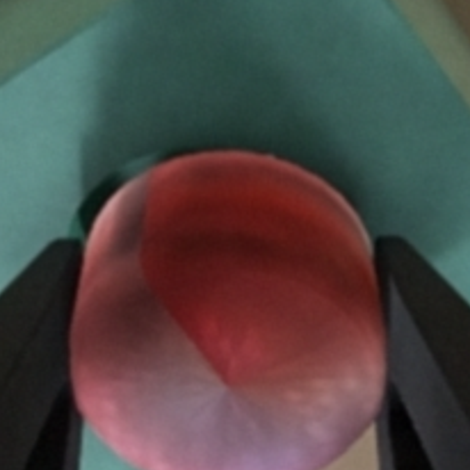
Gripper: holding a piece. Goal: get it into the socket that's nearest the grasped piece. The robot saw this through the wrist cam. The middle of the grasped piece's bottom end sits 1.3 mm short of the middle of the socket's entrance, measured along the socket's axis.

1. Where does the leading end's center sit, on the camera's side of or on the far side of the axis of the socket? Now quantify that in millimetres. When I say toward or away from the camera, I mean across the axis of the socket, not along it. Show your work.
Leading end at [229, 274], socket at [214, 267]
Gap along the axis ≈ 1.3 mm
Pushed straight in, it lands at [229, 266]
Its miss has a component of 1.3 px towards the camera
Scale that way ≈ 6.67 px/mm
Offset = 1.3 / 6.67 = 0.2 mm
So: 0.2 mm to the camera's side

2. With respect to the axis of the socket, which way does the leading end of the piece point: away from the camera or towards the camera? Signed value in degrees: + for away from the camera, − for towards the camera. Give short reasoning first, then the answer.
If it were straight, the piece would be seen about 43° from end-on
It's seen about 39° from end-on
Its tail end leans 43 - 39 = 4° towards the camera, so its leading end points away from the camera
So: 4

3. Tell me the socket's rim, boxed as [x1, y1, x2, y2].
[65, 145, 364, 372]

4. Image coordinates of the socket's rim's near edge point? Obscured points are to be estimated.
[216, 143]

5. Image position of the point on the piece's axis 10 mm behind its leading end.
[229, 336]
